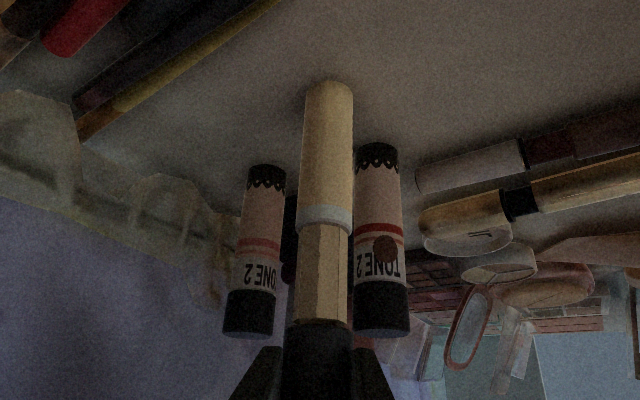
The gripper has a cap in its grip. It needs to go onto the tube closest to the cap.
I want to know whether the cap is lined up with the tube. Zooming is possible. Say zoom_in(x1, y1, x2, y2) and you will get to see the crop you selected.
zoom_in(260, 280, 380, 400)
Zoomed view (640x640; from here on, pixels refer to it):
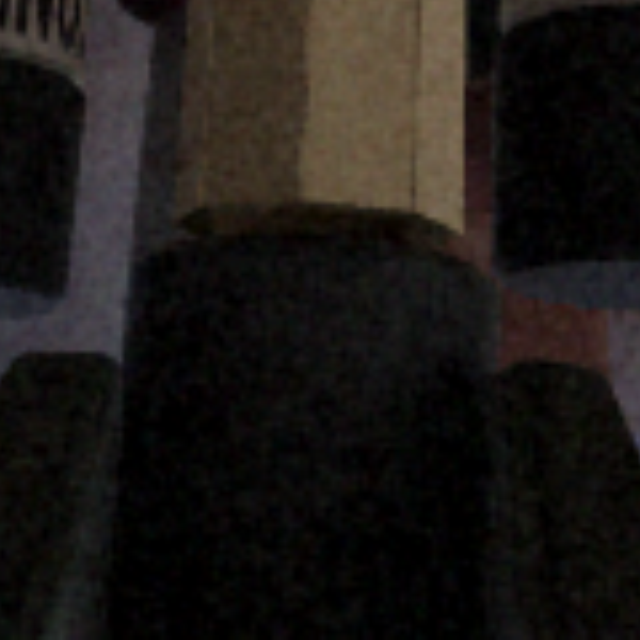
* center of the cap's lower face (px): (314, 269)
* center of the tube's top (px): (318, 230)
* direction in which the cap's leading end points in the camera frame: [0.06, -0.87, 0.48]
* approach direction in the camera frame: [0.04, -0.88, 0.47]
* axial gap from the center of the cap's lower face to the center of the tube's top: 1.2 mm
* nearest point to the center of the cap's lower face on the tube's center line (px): (317, 255)
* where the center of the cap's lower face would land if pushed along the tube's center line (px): (316, 244)
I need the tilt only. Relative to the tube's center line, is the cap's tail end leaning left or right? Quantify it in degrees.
1 degree left
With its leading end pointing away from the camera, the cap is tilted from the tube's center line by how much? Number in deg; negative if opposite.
+1
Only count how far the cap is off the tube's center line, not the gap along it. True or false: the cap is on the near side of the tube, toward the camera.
False
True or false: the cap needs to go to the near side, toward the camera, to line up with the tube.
True
